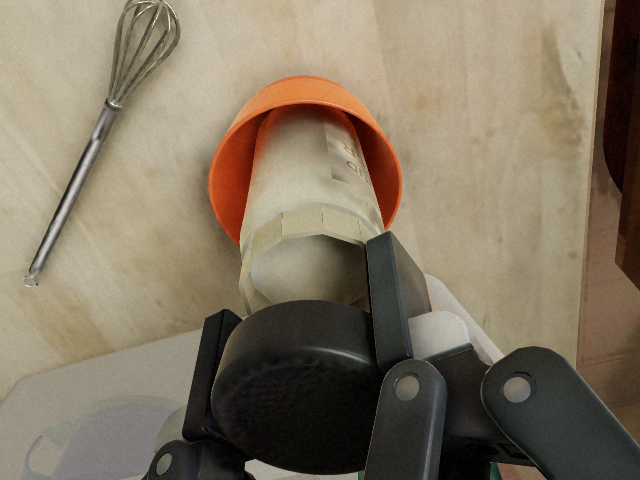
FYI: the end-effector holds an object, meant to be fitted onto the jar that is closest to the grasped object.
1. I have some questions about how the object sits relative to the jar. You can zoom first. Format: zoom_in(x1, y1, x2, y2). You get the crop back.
zoom_in(130, 100, 460, 430)
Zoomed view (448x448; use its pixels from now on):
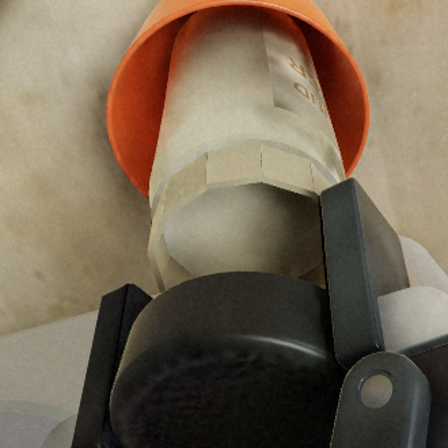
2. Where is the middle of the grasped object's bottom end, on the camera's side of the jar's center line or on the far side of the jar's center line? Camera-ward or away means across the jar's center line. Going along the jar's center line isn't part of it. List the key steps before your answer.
Leading end at (255, 364), jar at (250, 260)
Gap along the axis ≈ 22.5 mm
Pushed straight on, it lands at (252, 281)
Its miss has a component of 21.5 px away from the camera
Scale that way ≈ 3.46 px/mm
Offset = 21.5 / 3.46 = 6.2 mm
Answer: Far side
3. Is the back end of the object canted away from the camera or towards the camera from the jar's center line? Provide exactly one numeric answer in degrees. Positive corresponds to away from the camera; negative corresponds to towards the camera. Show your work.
If it were straight, the object would be seen about 51° from end-on
It's seen about 51° from end-on
Its back end leans 51 - 51 = 0°
Answer: 0
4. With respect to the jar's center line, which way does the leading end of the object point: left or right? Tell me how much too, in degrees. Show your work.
Leading end at (255, 364)
10 mm back along its center line: (251, 410)
If it were straight, that would be at (257, 409)
The difference has a component of 6.1 px left
At about 5.67 px/mm, that's 6.1 / 5.67 = 1.1 mm
Its back end leans asin(1.1 / 10) = 6° that way, so its leading end points right
Answer: 6° right
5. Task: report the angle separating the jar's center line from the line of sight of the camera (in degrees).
42
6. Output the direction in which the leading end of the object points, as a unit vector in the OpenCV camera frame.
[0.07, -0.59, 0.80]
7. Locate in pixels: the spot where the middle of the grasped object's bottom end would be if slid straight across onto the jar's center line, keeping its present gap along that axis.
(253, 342)
